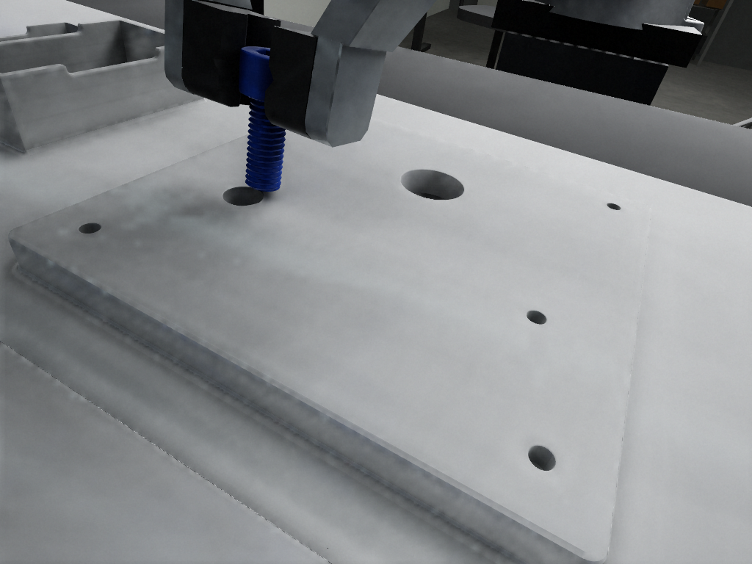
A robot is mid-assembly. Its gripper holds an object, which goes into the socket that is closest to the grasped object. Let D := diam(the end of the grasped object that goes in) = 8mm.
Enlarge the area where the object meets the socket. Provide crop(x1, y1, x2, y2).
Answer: crop(140, 20, 370, 250)
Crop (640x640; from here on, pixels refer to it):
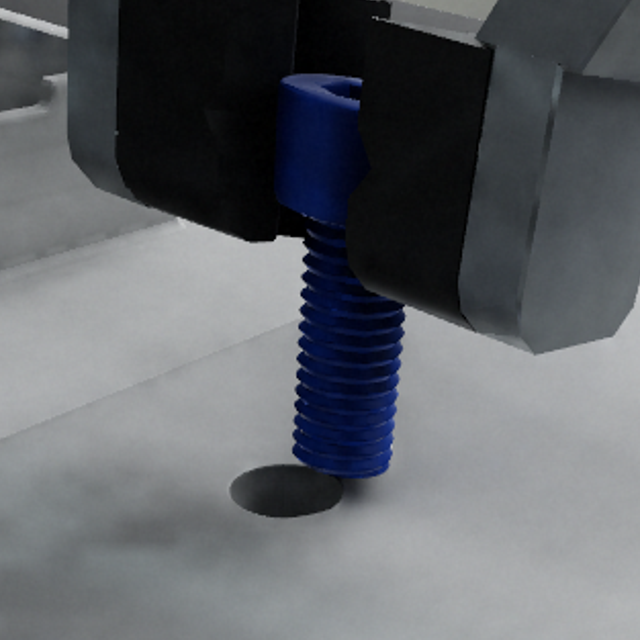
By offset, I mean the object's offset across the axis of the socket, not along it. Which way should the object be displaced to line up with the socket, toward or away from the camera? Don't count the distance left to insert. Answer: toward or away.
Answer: toward
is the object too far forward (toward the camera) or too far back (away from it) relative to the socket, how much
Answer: too far back, 1 mm
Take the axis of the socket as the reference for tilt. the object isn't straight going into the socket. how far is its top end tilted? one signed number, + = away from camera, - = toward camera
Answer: +4°
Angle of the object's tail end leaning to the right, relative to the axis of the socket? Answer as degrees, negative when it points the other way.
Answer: 5
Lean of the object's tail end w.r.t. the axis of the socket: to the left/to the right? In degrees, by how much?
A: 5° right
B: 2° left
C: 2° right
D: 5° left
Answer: A
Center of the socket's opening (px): [286, 489]
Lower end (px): [341, 459]
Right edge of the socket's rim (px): [342, 489]
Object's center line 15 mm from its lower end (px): [355, 279]
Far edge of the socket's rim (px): [286, 463]
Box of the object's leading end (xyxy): [291, 440, 390, 480]
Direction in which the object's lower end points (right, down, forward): [-0.20, 0.82, 0.54]
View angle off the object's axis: 67°
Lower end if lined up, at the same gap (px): [285, 464]
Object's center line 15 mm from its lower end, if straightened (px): [337, 282]
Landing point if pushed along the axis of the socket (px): [342, 484]
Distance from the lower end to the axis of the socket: 5 mm
